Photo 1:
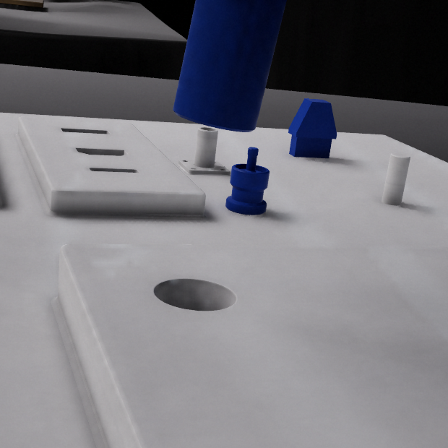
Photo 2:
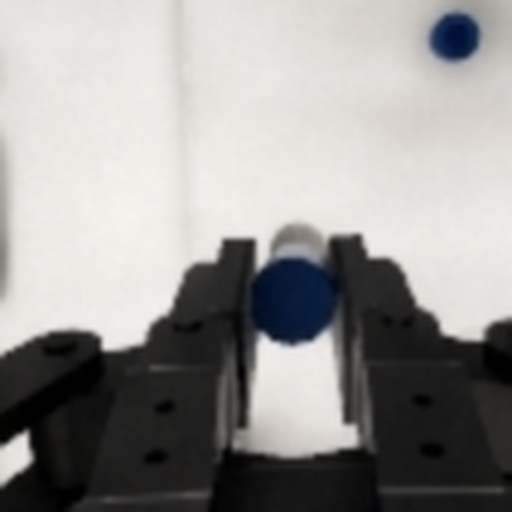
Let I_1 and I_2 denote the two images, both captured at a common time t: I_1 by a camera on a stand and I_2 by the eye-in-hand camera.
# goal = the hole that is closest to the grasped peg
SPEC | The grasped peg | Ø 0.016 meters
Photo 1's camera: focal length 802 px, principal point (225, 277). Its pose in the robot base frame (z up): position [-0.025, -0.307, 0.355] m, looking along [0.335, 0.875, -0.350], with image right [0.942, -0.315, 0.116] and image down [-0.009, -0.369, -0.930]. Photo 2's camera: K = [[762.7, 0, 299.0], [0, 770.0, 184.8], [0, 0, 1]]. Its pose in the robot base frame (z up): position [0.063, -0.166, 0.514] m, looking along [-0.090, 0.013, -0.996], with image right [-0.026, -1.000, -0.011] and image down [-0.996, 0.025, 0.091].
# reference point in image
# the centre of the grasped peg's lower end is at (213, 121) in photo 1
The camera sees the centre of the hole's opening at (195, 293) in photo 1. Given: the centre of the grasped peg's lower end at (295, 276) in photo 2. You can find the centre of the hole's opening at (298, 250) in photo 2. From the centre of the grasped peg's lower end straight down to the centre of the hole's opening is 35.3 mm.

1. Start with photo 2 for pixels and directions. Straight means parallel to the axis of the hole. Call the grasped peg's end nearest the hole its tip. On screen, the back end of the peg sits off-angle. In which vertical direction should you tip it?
Down
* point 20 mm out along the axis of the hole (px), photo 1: (205, 199)
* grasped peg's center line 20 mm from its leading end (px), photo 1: (238, 13)
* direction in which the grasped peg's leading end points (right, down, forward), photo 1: [-0.23, 0.92, 0.32]
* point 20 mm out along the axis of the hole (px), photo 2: (297, 263)
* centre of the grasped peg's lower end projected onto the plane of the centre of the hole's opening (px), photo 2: (297, 250)
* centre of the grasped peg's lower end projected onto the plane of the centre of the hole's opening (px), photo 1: (194, 292)
